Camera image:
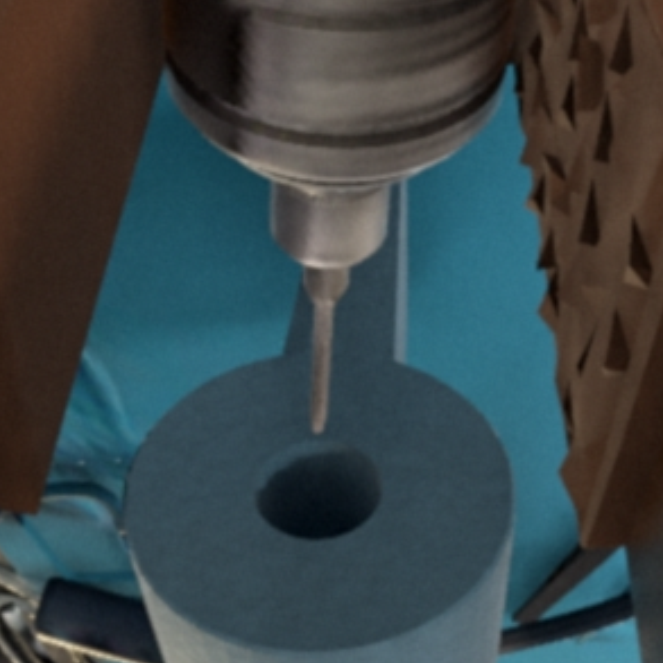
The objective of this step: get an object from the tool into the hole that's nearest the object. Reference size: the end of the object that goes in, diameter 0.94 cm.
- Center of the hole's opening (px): (317, 488)
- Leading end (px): (317, 430)
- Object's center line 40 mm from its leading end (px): (335, 105)
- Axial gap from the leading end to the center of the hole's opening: 5.1 mm
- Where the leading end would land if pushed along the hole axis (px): (319, 461)
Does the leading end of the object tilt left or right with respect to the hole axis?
Left
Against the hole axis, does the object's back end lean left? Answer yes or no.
No
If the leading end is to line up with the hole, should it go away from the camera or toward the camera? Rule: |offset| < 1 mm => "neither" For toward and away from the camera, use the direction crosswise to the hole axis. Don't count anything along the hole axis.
Toward
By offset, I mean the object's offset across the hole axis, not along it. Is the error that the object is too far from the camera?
Yes
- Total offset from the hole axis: 3.4 mm
